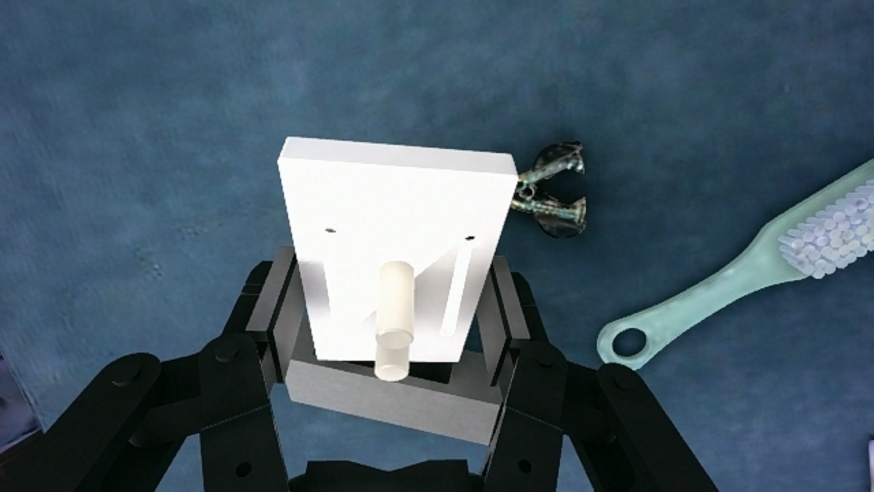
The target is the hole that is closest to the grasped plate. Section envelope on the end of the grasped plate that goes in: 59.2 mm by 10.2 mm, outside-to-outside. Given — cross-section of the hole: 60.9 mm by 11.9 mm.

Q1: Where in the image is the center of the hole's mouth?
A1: [383, 357]
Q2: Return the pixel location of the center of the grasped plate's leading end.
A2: [389, 350]
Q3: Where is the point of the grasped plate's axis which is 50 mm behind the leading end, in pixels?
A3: [394, 277]
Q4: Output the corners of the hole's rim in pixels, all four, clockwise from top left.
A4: [322, 332], [454, 360], [450, 384], [311, 354]
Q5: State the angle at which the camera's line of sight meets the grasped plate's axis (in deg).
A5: 29°
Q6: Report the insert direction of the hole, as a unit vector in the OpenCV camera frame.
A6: [-0.10, 0.74, 0.66]
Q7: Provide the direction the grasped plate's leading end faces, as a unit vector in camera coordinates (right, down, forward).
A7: [-0.12, 0.69, 0.72]
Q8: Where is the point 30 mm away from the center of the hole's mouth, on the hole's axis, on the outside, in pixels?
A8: [384, 314]
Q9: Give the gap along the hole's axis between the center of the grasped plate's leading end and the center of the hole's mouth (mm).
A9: 5.6 mm
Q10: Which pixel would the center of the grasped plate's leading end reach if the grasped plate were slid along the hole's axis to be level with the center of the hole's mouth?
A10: [389, 357]
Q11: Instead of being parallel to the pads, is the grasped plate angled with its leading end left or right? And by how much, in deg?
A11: 0°
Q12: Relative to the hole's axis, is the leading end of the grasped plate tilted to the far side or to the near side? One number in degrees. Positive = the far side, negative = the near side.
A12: 5
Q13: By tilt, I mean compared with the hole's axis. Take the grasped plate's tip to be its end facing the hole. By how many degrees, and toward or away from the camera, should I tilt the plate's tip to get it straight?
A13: 5 degrees, toward the camera.
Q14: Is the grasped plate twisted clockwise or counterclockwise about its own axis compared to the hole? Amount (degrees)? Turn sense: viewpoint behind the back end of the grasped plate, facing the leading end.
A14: counterclockwise, 13°
